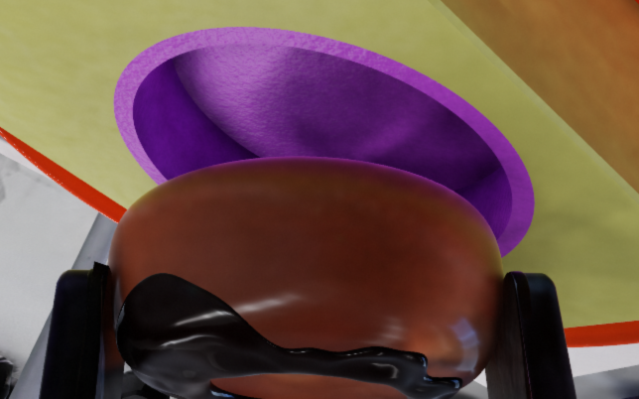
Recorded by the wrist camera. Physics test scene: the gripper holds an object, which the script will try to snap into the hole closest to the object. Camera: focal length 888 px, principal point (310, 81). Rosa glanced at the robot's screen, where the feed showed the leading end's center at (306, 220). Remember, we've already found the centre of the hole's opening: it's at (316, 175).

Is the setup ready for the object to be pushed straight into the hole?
Not yet. Swing the object's tail end 15 degrees left and 5 degrees toward the camera, pivoting on its leading end. Move the object 2.5 mm toward the camera. Then slide it straight in.
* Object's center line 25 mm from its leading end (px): (303, 378)
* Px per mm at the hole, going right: 6.0
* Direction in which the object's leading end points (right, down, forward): [0.02, -0.87, 0.50]
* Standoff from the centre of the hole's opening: 7.1 mm
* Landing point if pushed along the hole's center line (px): (318, 184)
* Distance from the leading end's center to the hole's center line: 2.7 mm
